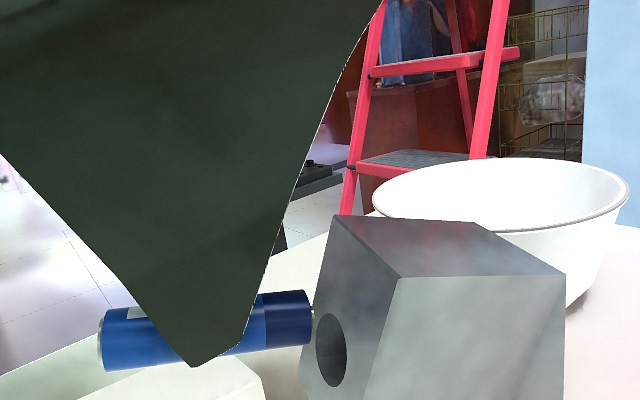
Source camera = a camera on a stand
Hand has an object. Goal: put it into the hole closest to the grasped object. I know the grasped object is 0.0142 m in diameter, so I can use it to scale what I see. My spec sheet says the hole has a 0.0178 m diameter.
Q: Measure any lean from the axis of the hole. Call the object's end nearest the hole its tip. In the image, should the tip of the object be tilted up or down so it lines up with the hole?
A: down
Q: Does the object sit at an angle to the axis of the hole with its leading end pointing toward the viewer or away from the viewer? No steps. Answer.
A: toward
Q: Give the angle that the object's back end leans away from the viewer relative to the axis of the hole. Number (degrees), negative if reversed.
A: 11
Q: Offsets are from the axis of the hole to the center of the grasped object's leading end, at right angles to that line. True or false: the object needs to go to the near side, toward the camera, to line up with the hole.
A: True
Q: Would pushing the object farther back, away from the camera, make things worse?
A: Yes
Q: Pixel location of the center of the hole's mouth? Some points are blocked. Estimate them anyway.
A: [330, 349]
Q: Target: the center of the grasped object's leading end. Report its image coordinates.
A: [312, 315]
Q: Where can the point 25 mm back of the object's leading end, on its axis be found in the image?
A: [215, 327]
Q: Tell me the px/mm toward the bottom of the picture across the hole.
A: 4.2
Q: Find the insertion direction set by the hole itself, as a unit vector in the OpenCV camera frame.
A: [0.90, 0.06, 0.42]
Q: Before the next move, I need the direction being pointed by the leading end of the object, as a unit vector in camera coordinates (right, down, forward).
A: [0.96, -0.04, 0.26]
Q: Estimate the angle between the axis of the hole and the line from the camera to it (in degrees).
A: 64
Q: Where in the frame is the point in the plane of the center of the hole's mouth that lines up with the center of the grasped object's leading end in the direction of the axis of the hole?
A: [321, 315]
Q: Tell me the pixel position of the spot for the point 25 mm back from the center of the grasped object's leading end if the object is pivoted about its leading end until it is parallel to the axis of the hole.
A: [217, 321]
